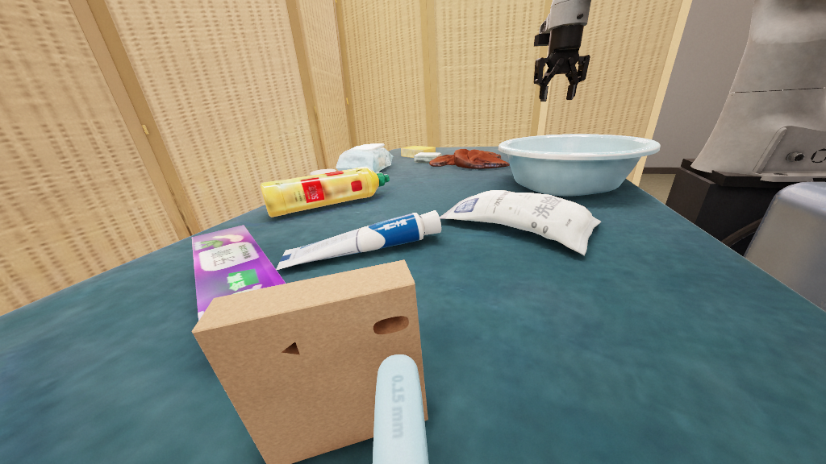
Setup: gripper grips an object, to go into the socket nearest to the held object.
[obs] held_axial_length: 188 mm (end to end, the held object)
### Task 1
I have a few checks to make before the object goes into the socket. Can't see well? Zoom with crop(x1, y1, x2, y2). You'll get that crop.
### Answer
crop(300, 264, 500, 464)
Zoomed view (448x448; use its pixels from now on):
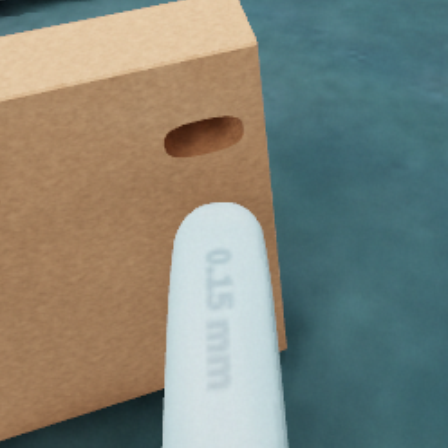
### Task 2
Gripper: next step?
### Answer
Tilt the object's tail end 11° right, pivoting on its leading end. Shift the object 0.6 mm towards the camera. Then guide it straight in.
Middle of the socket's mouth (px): (204, 137)
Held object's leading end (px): (219, 205)
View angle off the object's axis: 49°
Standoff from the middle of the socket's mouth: 16.2 mm
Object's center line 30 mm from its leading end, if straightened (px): (264, 387)
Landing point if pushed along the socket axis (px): (202, 139)
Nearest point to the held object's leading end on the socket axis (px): (220, 202)
